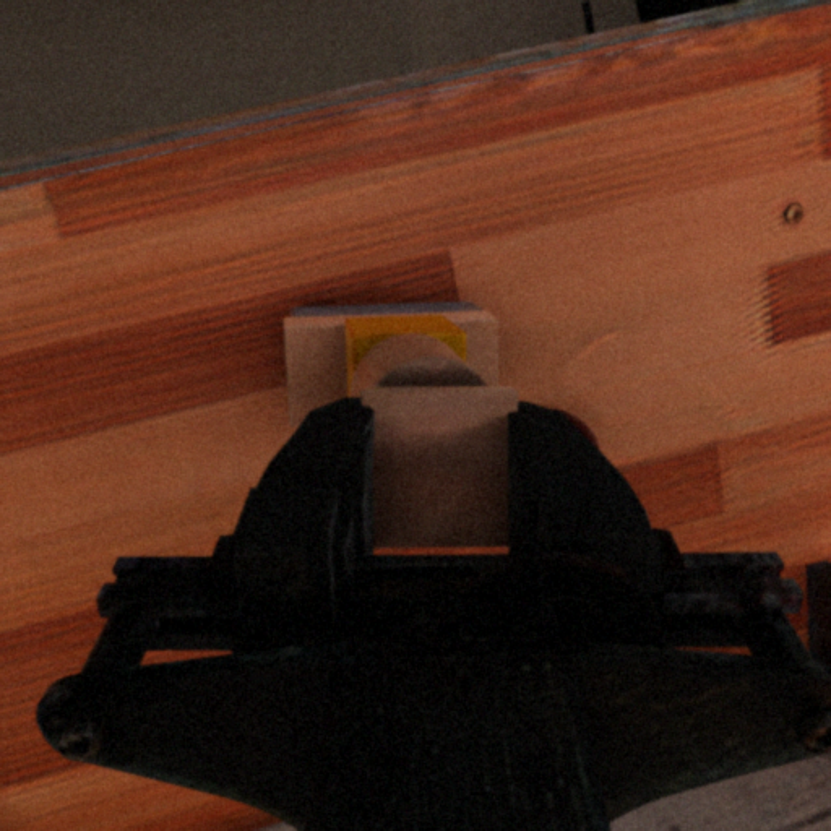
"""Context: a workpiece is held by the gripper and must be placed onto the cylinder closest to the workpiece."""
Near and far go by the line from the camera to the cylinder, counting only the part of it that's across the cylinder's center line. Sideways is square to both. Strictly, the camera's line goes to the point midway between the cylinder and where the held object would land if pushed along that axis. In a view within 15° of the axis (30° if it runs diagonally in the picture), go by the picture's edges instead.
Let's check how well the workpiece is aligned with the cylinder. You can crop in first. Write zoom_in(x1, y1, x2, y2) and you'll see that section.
zoom_in(310, 310, 600, 600)
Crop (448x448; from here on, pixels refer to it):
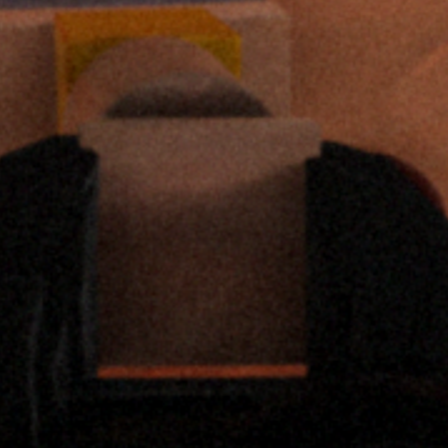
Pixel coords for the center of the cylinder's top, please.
(185, 179)
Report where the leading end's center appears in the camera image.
(198, 229)
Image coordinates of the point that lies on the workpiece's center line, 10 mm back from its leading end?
(200, 240)
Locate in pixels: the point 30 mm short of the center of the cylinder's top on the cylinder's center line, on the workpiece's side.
(229, 253)
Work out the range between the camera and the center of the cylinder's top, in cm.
16.7 cm
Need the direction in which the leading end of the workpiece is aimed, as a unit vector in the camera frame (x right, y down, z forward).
[0.01, -0.09, 1.00]
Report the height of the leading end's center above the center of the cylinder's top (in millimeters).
5.5 mm
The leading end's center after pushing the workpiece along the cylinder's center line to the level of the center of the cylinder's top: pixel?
(191, 216)
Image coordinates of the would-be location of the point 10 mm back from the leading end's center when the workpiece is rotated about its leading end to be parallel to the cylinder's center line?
(212, 255)
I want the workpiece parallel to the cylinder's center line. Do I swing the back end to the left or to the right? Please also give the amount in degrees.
right, 3°
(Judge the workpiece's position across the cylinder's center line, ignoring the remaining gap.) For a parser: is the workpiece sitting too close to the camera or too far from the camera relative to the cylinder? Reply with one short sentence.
It is too far from the camera.
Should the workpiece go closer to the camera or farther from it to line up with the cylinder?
Closer
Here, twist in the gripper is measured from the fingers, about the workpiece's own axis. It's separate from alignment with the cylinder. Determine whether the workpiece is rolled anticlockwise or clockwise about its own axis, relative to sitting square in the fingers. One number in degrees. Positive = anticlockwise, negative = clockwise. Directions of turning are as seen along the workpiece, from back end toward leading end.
0
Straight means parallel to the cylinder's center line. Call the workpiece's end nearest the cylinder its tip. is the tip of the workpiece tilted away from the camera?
yes
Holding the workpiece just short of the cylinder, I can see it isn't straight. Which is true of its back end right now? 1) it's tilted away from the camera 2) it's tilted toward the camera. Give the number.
2
